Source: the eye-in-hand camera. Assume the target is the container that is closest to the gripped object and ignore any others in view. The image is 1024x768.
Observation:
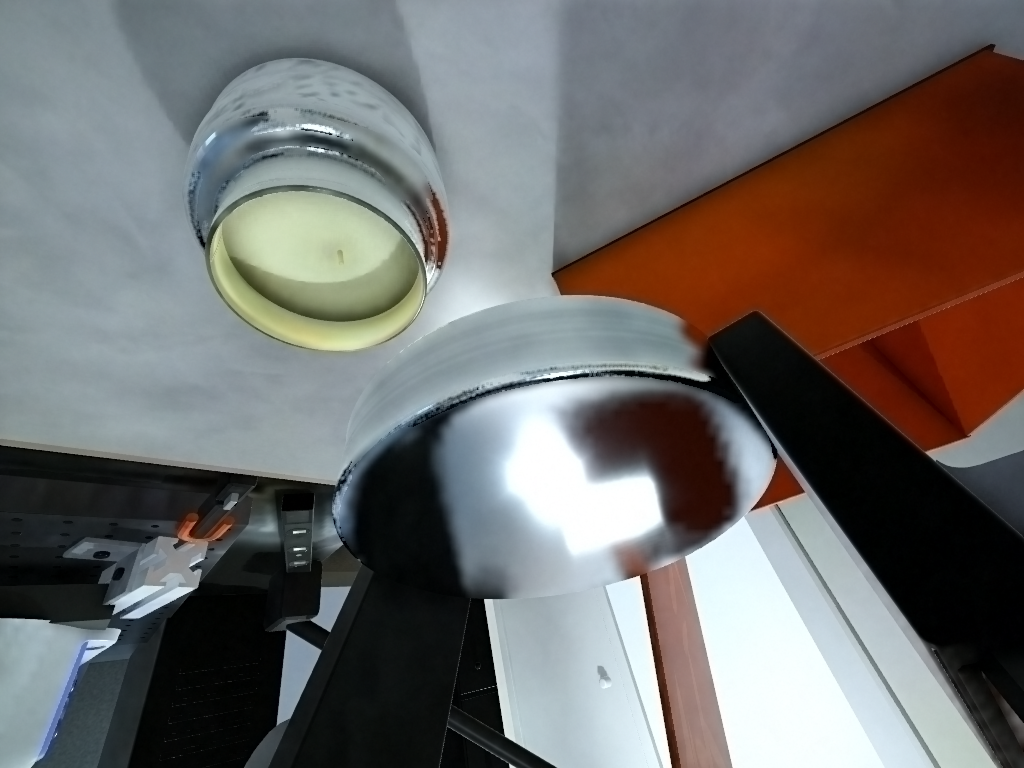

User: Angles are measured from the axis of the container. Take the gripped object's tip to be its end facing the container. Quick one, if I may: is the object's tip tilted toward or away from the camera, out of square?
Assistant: Away
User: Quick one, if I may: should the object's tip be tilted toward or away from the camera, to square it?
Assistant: Toward
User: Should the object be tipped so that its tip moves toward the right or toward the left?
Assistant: Its tip should move toward the left.
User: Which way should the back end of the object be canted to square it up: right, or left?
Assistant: It should be canted right.
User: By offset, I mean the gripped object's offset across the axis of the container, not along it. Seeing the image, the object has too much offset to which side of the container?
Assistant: The right
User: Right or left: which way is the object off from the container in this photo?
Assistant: It's off to the right.
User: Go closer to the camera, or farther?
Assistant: Farther.
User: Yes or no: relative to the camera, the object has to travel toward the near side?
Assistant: No
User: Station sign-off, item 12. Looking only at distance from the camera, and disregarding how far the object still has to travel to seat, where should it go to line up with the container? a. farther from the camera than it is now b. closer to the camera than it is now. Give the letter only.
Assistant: a
